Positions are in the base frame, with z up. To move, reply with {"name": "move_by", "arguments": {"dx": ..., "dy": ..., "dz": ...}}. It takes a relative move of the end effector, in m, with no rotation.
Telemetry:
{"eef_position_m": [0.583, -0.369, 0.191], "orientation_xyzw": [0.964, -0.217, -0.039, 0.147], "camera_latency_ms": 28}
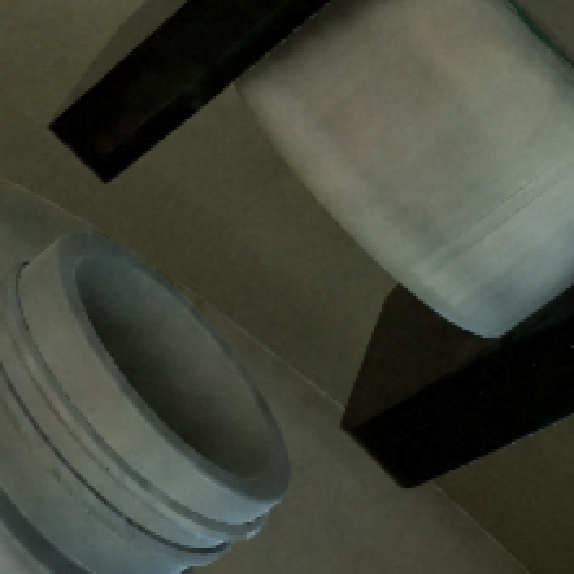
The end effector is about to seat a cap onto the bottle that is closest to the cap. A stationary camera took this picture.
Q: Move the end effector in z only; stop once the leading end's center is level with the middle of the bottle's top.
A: {"name": "move_by", "arguments": {"dx": 0.000, "dy": 0.000, "dz": -0.018}}
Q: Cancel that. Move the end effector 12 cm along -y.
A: {"name": "move_by", "arguments": {"dx": 0.000, "dy": -0.120, "dz": 0.000}}
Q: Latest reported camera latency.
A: 28 ms
